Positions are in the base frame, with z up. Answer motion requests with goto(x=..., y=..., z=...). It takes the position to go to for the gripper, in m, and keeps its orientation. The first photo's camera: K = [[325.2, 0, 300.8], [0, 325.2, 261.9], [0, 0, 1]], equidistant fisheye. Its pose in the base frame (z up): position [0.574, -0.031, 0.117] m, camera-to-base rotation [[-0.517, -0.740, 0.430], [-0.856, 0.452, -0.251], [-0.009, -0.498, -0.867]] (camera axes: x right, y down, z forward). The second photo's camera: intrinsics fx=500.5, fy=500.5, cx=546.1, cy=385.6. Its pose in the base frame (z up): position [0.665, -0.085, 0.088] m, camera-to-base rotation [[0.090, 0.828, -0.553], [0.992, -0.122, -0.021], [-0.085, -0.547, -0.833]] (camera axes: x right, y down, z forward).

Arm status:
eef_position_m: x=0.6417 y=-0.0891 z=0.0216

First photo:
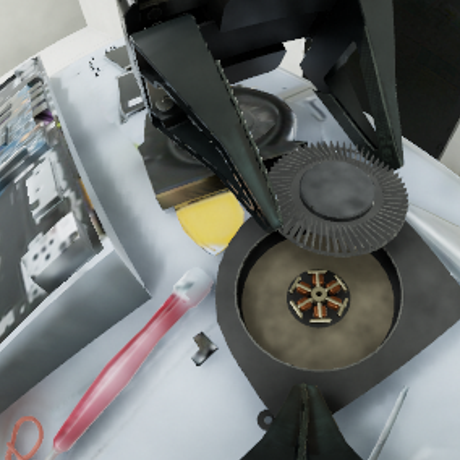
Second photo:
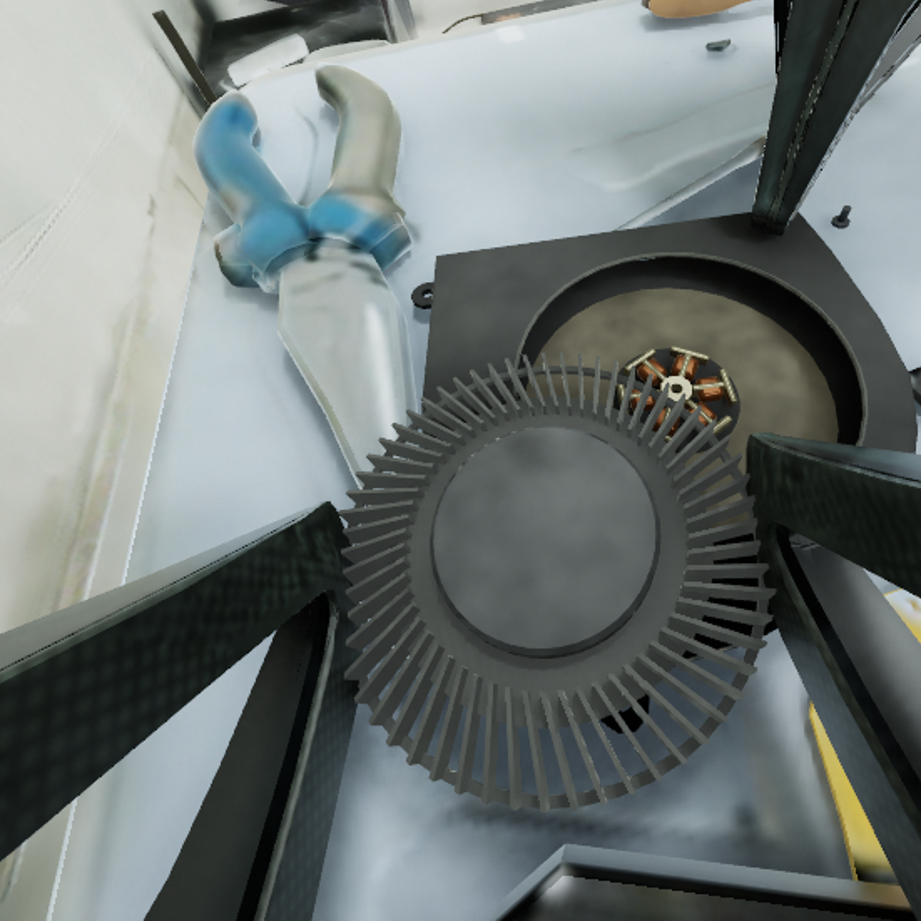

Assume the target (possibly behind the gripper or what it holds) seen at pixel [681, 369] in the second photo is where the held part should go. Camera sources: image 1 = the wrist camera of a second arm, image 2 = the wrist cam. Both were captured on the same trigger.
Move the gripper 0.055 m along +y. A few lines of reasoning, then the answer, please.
Now at x=0.6417 y=-0.0891 z=0.0216
Move by x=0.0000 y=0.0550 z=0.0000
x: 0.6417 + 0.0000 = 0.6417
y: -0.0891 + 0.0550 = -0.0341
z: 0.0216 + 0.0000 = 0.0216
Answer: goto(x=0.6417, y=-0.0341, z=0.0216)
